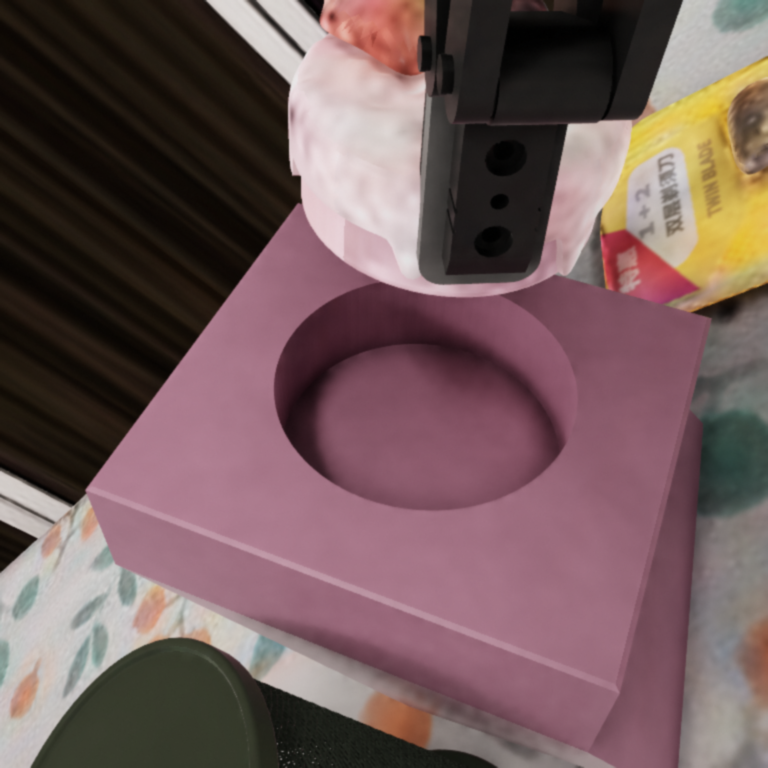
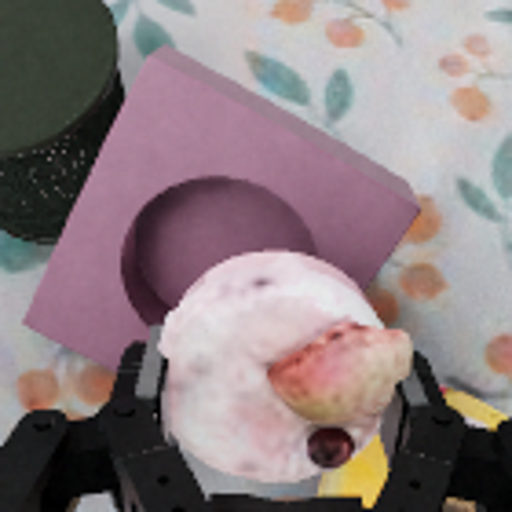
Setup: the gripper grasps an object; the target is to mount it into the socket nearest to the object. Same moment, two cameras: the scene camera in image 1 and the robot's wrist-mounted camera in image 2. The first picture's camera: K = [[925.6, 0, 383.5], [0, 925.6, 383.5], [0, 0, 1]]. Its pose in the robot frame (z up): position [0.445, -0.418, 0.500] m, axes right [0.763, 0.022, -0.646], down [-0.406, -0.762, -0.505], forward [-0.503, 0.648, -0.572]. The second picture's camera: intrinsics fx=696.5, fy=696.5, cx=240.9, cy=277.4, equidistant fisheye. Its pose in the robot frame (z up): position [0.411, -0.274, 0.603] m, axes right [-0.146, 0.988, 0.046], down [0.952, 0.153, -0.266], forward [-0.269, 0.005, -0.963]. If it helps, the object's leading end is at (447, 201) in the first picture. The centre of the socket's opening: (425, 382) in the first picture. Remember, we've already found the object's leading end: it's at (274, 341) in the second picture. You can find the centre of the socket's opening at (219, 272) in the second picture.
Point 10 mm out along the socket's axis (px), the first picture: (427, 352)
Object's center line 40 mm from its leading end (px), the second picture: (273, 427)
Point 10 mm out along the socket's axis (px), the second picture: (216, 285)
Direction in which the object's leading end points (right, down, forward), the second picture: [0.05, -0.47, 0.88]
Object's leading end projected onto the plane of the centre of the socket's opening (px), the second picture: (276, 289)
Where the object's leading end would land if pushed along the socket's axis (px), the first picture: (436, 317)
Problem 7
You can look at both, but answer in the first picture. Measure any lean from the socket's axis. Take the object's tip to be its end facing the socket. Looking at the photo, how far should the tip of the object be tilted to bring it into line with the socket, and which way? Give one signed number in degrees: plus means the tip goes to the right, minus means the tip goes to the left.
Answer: 2°
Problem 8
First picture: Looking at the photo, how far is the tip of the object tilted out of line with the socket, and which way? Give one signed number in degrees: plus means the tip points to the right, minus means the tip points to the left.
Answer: -2°
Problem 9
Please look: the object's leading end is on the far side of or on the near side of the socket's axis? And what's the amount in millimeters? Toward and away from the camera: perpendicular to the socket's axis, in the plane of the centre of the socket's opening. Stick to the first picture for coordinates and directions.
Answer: Far side, 20.7 mm
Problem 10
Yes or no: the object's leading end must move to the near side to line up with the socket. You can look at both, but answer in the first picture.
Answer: Yes
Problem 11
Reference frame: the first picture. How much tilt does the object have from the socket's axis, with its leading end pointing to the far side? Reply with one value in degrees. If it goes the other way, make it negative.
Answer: -1
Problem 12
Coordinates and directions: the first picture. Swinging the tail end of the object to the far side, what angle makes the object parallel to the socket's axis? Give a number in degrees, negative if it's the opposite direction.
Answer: -1
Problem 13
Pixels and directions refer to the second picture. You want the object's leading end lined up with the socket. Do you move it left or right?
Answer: Left
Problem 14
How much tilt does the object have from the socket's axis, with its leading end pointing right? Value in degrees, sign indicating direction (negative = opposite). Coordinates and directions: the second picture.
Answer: -1
